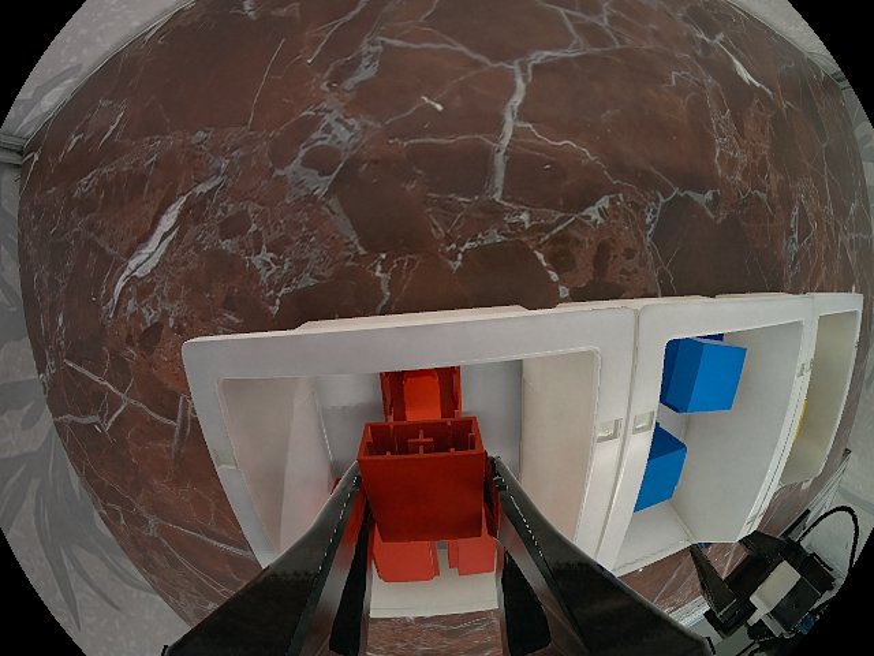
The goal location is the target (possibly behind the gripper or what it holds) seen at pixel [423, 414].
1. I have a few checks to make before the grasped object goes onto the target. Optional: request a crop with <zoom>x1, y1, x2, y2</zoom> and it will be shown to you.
<zoom>320, 290, 630, 600</zoom>
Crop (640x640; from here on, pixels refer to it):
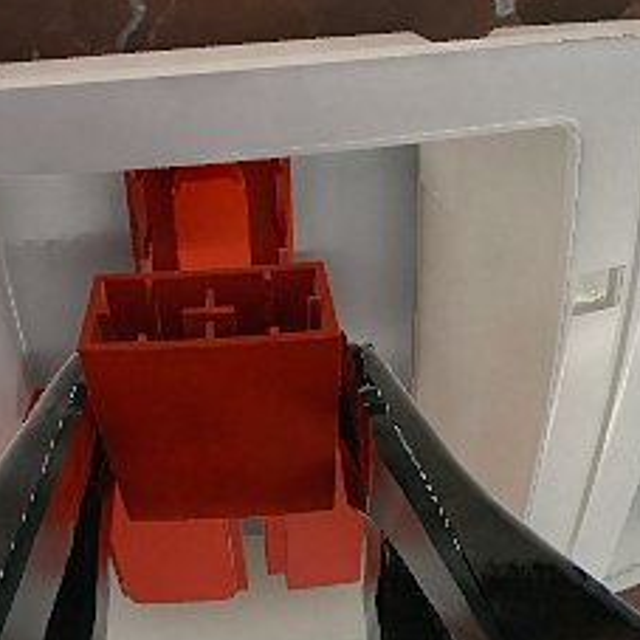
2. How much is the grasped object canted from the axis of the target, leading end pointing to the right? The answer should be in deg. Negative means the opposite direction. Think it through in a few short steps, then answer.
Leading end at (219, 367)
10 mm back along its center line: (220, 415)
If it were straight, that would be at (221, 406)
The difference has a component of 1.5 px to the left
At about 7.15 px/mm, that's 1.5 / 7.15 = 0.2 mm
Its tail end leans asin(0.2 / 10) = 1° that way, so its leading end points to the right
Final answer: 1
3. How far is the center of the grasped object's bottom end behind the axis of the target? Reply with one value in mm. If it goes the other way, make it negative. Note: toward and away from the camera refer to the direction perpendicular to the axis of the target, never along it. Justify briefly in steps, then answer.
Leading end at (219, 367), target at (213, 256)
Gap along the axis ≈ 34.9 mm
Pushed straight on, it lands at (215, 268)
Its miss has a component of 12.0 px away from the viewer
Scale that way ≈ 4.51 px/mm
Offset = 12.0 / 4.51 = 2.7 mm
Final answer: 2.7
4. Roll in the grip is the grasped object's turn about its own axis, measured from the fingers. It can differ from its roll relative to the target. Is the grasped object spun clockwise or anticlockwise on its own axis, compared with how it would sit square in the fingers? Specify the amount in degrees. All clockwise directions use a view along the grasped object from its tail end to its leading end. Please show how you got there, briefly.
Across its leading end, its midline runs from (116, 371) to (323, 358)
Square in the fingers, that would run from (115, 369) to (323, 361)
So it's rolled about 2° anticlockwise
Final answer: anticlockwise, 2°
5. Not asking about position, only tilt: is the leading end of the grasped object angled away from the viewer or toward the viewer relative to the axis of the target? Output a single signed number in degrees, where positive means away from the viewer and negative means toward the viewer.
-10
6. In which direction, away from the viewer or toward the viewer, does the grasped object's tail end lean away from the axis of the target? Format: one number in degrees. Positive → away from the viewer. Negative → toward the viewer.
10
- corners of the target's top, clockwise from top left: (119, 144), (290, 133), (298, 351), (146, 361)
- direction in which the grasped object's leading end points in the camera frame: [-0.04, -0.35, 0.94]
